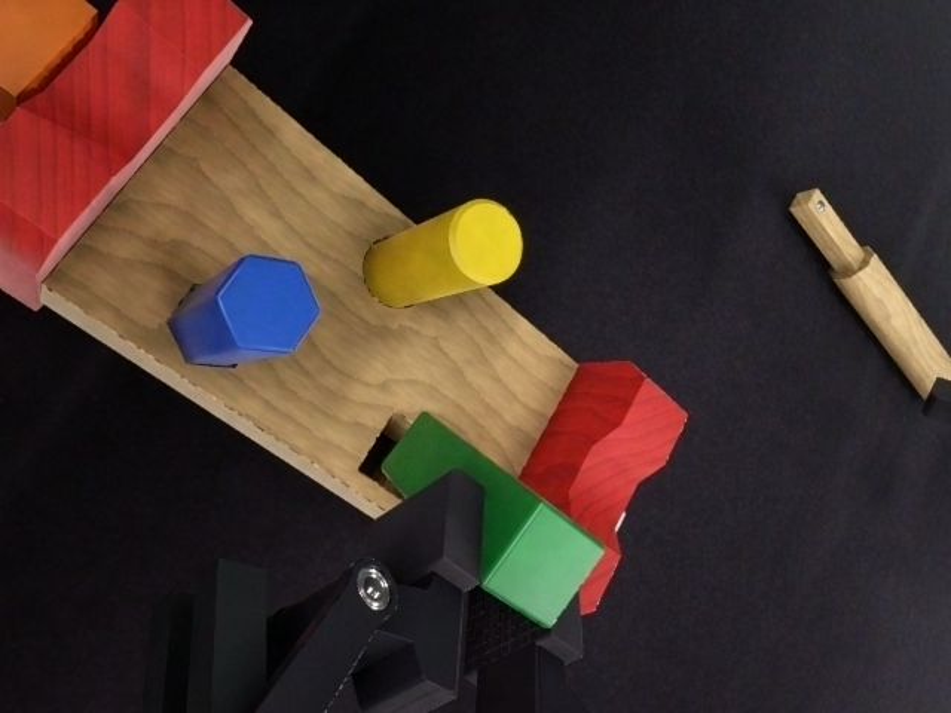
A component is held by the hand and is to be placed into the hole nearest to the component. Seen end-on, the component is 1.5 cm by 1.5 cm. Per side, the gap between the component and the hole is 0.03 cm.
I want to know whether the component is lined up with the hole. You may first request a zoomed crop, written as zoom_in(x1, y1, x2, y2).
zoom_in(300, 330, 670, 700)
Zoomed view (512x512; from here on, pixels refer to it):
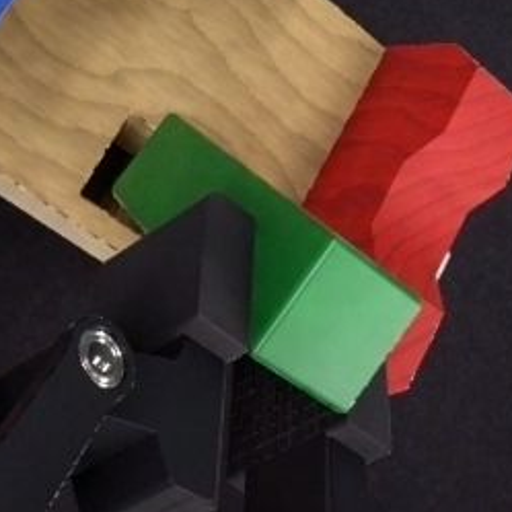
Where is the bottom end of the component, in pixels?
(175, 175)
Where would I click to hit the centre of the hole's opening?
(142, 177)
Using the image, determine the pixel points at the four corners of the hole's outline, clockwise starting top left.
(131, 111), (201, 162), (153, 243), (79, 193)
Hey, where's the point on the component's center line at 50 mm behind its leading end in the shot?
(325, 313)
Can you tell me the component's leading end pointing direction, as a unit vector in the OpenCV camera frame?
[-0.38, -0.18, 0.91]
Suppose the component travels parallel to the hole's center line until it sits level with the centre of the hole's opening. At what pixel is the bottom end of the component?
(132, 168)
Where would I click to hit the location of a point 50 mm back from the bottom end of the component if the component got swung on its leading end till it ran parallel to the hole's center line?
(378, 208)
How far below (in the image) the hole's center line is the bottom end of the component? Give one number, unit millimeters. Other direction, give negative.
-1.2
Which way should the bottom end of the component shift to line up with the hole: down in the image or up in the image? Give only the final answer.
down
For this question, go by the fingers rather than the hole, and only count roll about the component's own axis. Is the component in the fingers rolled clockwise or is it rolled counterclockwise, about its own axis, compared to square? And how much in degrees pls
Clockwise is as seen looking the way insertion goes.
counterclockwise, 2°
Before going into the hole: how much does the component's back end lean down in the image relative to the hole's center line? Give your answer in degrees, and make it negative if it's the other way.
14
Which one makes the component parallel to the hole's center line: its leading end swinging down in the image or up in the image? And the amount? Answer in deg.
down, 14°
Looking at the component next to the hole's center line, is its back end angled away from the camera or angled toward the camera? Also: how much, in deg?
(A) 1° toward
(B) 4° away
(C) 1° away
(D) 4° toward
D
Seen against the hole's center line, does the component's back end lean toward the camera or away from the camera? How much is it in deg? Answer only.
toward, 4°
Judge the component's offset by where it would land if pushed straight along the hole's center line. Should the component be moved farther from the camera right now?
Yes
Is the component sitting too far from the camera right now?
No
